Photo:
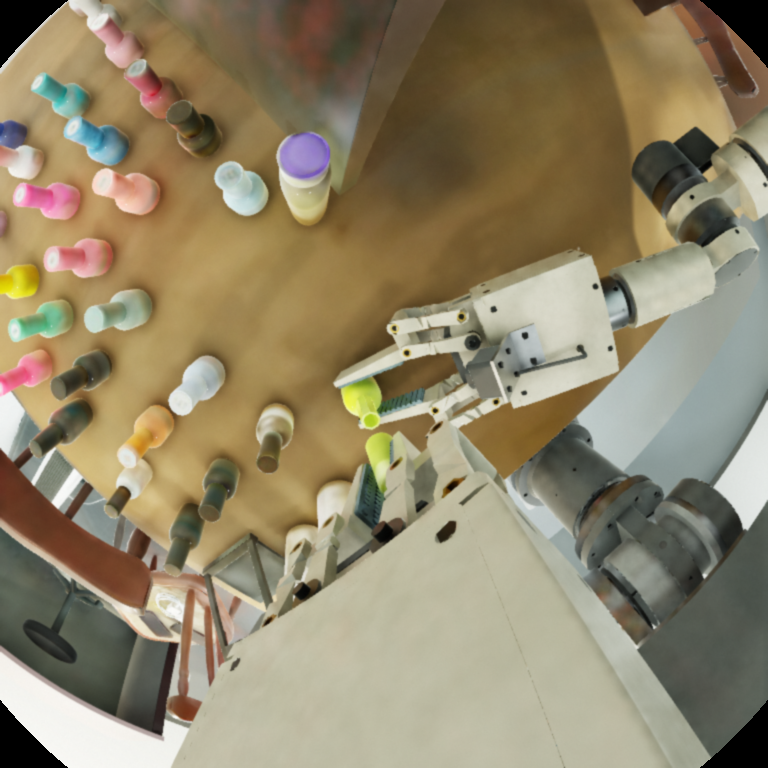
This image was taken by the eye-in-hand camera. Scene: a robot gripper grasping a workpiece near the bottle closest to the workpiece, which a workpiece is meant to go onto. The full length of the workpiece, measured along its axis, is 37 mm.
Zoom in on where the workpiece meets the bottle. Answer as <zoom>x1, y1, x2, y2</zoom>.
<zoom>320, 370, 420, 470</zoom>
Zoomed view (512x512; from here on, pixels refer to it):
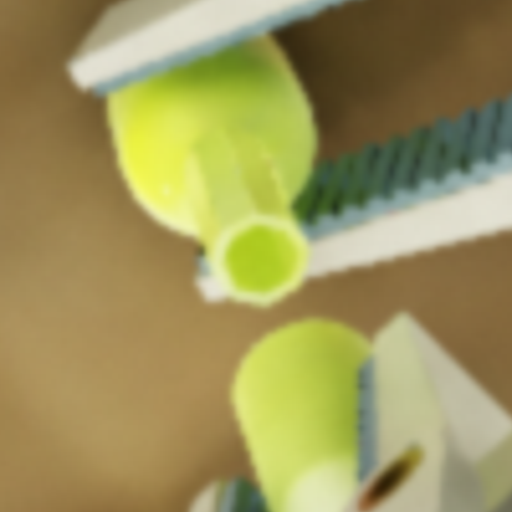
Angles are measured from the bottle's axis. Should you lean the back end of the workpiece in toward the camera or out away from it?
toward
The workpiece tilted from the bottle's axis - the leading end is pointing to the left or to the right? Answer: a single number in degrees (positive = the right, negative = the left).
-1.3
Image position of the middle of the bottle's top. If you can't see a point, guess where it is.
x=260, y=260
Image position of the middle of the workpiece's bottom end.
x=307, y=383
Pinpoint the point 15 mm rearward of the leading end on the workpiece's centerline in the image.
x=338, y=457
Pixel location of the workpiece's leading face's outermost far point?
x=328, y=440
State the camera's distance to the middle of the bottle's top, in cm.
22.3 cm
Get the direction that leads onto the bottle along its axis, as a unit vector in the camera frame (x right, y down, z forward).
[-0.19, -0.32, 0.93]
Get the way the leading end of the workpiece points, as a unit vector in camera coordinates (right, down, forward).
[-0.23, -0.36, 0.90]
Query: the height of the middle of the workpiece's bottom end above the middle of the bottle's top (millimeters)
33.3 mm
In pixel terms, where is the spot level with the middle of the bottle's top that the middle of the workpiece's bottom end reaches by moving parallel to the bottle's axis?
x=260, y=257
